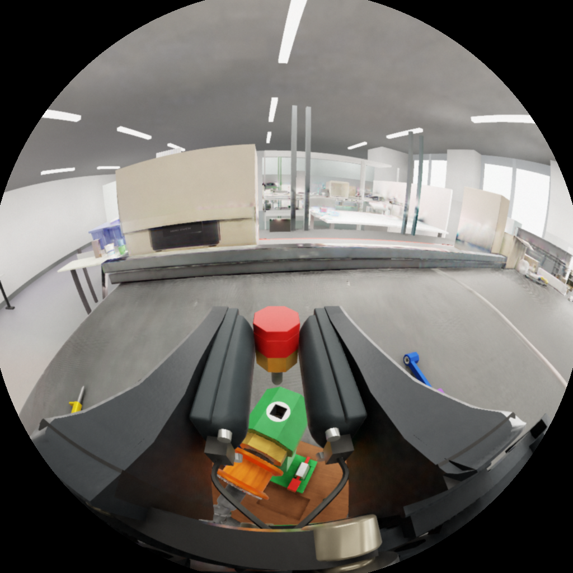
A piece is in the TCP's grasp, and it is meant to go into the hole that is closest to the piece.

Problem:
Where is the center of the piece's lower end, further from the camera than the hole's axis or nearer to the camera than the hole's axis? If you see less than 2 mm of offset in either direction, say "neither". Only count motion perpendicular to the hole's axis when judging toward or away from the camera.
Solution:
Further
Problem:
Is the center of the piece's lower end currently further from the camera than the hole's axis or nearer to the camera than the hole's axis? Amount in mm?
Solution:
Further, 2.9 mm
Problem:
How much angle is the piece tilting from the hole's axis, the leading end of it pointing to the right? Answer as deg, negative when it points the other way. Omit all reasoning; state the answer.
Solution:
-1
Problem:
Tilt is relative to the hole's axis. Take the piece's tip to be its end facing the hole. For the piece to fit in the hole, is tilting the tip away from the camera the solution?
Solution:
Yes
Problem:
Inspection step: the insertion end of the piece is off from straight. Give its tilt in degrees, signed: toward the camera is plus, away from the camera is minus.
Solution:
2°
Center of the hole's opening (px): (278, 411)
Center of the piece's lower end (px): (277, 382)
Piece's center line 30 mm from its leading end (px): (276, 333)
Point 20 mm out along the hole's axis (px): (277, 392)
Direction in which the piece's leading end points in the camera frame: [-0.02, 0.90, 0.43]
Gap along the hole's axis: 24.6 mm
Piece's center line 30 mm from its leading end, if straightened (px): (275, 335)
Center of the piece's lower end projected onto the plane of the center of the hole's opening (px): (278, 406)
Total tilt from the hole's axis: 3 degrees
